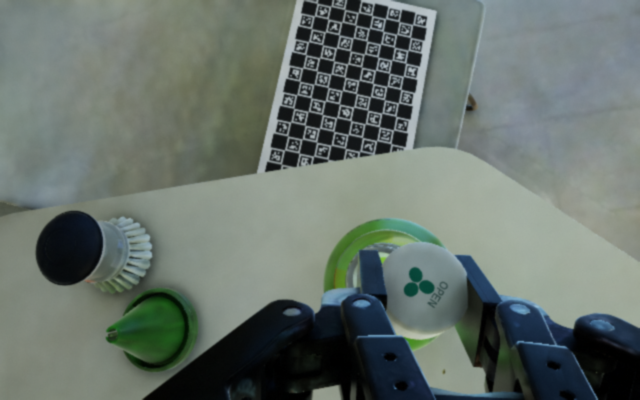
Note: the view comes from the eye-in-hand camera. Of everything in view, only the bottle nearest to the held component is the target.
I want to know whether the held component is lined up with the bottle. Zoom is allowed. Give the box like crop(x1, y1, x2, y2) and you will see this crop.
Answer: crop(330, 180, 540, 390)
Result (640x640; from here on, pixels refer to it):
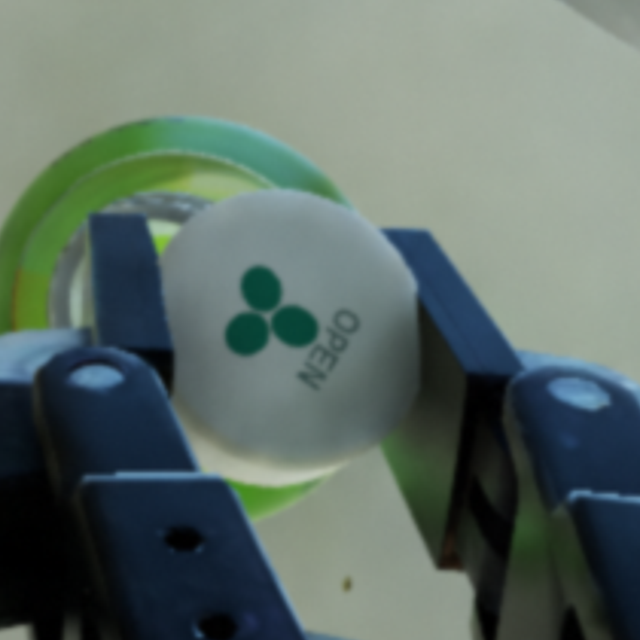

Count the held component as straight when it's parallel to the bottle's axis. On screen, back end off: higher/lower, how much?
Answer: Higher, 9.8°

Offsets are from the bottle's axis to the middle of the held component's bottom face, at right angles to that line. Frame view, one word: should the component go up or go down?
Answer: up

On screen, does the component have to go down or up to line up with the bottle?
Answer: Up

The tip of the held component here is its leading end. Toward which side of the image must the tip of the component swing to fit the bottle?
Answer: Right

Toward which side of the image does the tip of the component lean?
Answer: Left

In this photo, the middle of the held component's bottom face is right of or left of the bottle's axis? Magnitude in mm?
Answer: Right, 13 mm

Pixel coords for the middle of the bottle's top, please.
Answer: (152,303)

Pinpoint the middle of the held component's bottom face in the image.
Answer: (259,352)

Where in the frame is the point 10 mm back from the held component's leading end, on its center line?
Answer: (274,336)

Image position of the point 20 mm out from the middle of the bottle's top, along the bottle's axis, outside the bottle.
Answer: (137,296)

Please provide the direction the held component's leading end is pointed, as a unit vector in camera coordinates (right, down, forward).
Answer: [0.02, 0.37, 0.93]

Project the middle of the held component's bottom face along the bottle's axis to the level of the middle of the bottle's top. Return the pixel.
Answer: (259,353)

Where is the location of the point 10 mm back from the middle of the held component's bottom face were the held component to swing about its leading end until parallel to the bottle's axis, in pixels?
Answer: (258,352)
